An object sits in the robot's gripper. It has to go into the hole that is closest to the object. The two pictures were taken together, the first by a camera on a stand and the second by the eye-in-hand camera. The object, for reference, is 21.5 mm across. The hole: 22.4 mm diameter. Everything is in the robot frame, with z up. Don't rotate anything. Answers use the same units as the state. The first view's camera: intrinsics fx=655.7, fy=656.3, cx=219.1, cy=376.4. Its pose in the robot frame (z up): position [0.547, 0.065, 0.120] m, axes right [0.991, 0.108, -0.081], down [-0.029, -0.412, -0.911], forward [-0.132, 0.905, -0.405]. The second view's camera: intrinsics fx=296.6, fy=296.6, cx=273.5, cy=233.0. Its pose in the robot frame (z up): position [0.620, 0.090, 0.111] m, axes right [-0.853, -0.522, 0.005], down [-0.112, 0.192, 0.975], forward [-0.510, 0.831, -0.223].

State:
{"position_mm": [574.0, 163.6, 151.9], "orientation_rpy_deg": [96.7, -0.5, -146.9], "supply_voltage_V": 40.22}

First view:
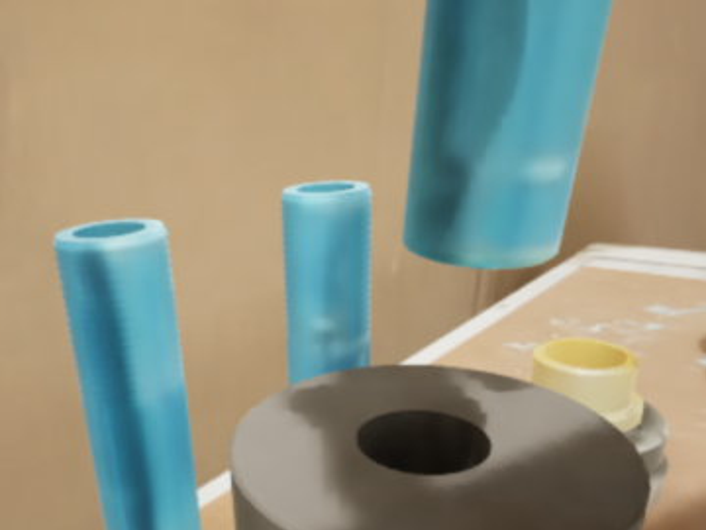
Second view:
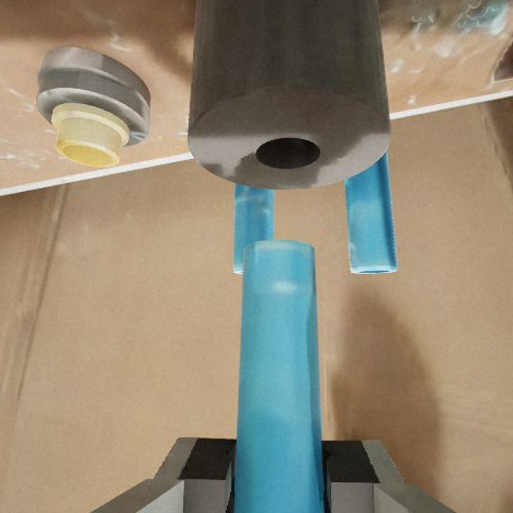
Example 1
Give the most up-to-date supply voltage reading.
40.22 V
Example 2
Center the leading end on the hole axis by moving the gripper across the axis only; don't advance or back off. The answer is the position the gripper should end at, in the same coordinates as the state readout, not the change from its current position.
[568.1, 166.6, 151.9]
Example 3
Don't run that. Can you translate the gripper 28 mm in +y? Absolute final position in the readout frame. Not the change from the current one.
[574.0, 191.6, 151.9]
